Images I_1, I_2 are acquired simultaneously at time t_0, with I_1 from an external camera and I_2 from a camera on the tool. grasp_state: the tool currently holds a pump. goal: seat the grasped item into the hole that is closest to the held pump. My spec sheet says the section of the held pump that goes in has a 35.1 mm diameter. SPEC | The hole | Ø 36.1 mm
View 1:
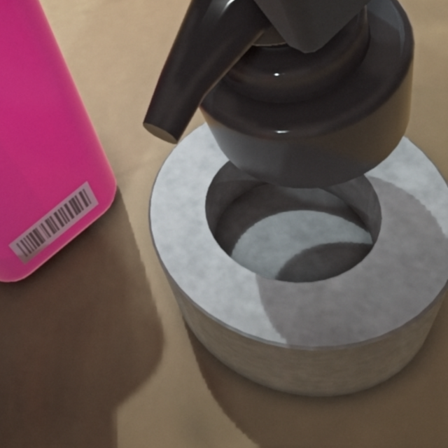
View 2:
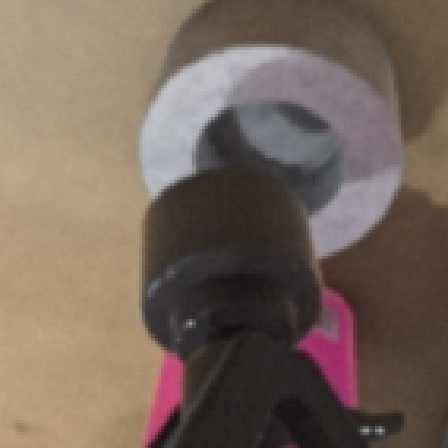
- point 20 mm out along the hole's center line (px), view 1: (285, 159)
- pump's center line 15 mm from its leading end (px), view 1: (292, 65)
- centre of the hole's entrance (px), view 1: (287, 206)
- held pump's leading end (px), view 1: (301, 105)
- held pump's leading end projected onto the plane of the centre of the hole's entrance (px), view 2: (238, 155)
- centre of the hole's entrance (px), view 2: (268, 165)
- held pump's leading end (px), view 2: (225, 233)
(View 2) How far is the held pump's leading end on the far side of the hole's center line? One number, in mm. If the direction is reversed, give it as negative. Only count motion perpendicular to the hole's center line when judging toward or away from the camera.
-1.4
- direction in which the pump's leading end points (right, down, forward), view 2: [-0.11, -0.59, 0.80]
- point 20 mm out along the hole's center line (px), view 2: (262, 217)
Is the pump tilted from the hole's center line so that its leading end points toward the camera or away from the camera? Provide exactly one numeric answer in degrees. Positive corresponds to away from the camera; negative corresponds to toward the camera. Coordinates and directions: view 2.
-3
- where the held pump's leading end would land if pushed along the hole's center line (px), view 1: (302, 181)
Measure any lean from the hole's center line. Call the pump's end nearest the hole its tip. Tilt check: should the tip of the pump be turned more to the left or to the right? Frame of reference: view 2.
right
